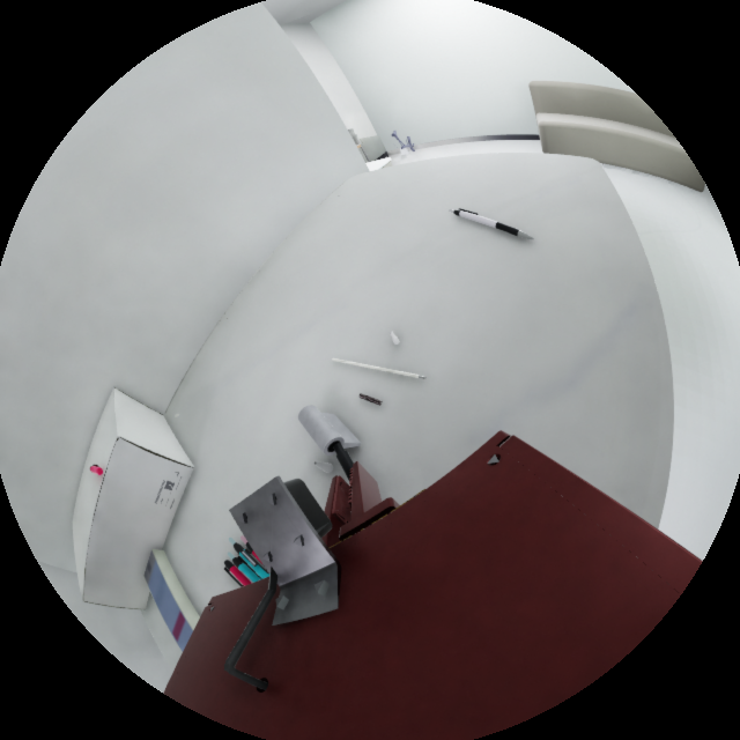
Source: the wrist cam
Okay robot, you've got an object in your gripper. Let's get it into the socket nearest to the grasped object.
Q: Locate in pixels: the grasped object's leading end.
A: x=337, y=446
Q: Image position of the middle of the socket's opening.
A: x=334, y=446
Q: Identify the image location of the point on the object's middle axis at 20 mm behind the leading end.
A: x=348, y=466
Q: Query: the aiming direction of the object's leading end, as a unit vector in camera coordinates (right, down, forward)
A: [-0.47, -0.57, 0.67]
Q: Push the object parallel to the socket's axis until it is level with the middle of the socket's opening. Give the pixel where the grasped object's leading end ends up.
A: x=336, y=444
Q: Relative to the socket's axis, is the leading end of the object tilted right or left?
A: Right
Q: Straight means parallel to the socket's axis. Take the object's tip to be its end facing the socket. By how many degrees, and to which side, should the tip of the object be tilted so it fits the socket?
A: 10° to the left
